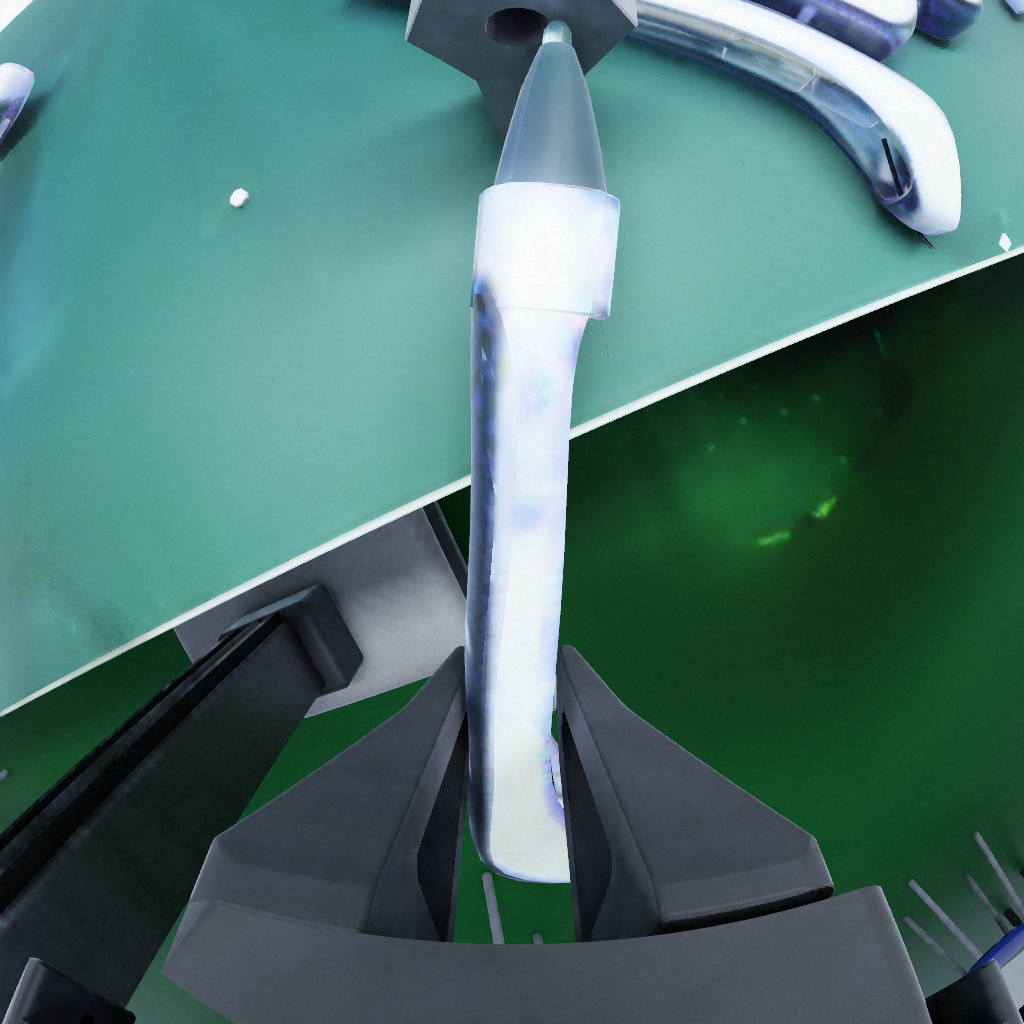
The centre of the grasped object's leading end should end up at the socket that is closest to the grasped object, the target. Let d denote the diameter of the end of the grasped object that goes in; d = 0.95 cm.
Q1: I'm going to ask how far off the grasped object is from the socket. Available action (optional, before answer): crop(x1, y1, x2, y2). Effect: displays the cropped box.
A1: crop(450, 0, 680, 230)
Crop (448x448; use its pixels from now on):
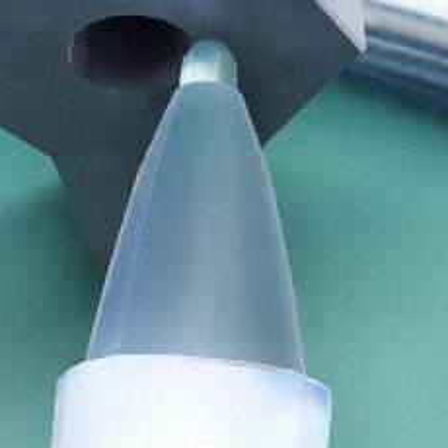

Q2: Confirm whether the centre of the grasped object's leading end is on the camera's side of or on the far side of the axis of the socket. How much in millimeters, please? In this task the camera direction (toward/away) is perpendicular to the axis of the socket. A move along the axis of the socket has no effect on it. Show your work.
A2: Leading end at (209, 46), socket at (132, 54)
Gap along the axis ≈ 2.6 mm
Pushed straight in, it lands at (209, 27)
Its miss has a component of 28.9 px towards the camera
Scale that way ≈ 6.97 px/mm
Offset = 28.9 / 6.97 = 4.1 mm
Answer: 4.1 mm to the camera's side

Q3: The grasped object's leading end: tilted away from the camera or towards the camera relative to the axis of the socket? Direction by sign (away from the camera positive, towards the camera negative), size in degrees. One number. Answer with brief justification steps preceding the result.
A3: Leading end at (209, 46)
30 mm back along its center line: (206, 354)
If it were straight, that would be at (208, 330)
The difference has a component of 28.2 px away from the camera
At about 5.56 px/mm, that's 28.2 / 5.56 = 5.1 mm
Its rear end leans asin(5.1 / 30) = 10° that way, so its leading end points towards the camera
Answer: -10
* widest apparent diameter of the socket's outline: 129 px
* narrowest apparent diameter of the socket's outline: 75 px
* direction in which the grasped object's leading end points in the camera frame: [0.02, -0.94, -0.34]
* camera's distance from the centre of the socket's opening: 10.2 cm
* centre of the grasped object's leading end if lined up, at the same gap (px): (131, 73)
